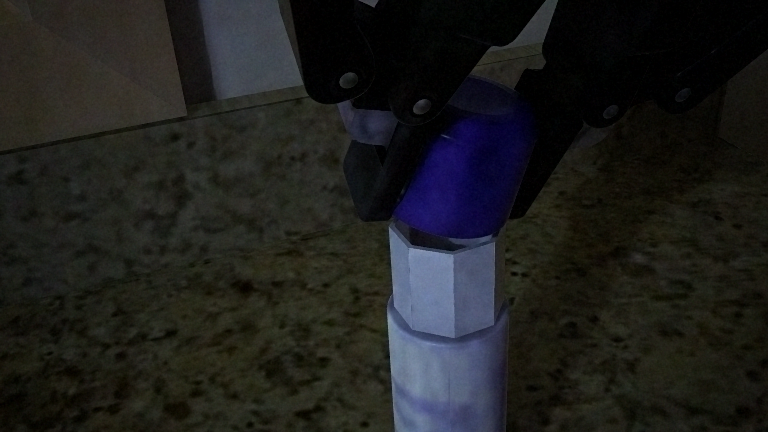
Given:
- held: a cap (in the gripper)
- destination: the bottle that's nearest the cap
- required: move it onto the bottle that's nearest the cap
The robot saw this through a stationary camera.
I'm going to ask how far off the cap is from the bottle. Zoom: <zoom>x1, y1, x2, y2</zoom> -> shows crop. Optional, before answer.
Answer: <zoom>350, 100, 590, 340</zoom>
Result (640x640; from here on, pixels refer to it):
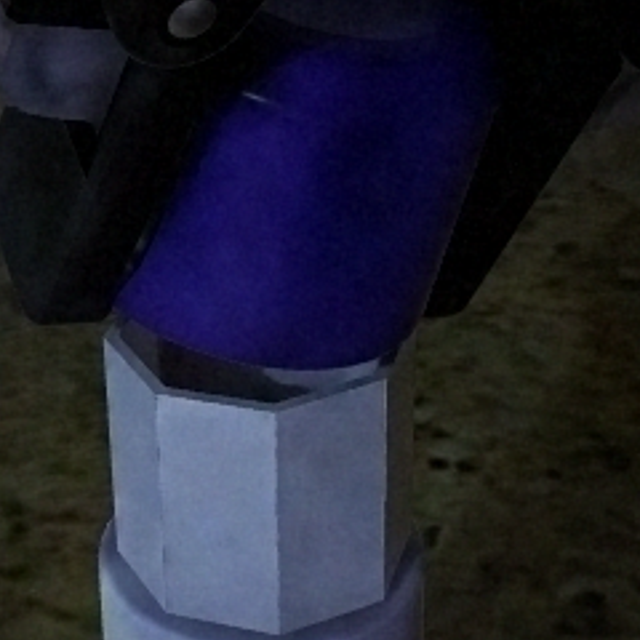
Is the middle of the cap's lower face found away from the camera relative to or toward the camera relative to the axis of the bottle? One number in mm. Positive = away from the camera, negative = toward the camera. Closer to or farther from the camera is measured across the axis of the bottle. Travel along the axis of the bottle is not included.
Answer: -0.6
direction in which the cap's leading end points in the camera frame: [-0.19, 0.84, 0.51]
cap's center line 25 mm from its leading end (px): (303, 47)
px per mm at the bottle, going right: 9.9
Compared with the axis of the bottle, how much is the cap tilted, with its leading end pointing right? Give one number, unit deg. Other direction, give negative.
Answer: -14
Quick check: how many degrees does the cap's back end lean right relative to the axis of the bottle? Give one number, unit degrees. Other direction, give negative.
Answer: +14
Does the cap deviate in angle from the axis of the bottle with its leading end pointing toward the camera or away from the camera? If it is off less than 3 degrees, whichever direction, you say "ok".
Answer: ok
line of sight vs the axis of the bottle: 59 degrees
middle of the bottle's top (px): (258, 326)
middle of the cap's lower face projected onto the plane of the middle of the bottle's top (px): (243, 329)
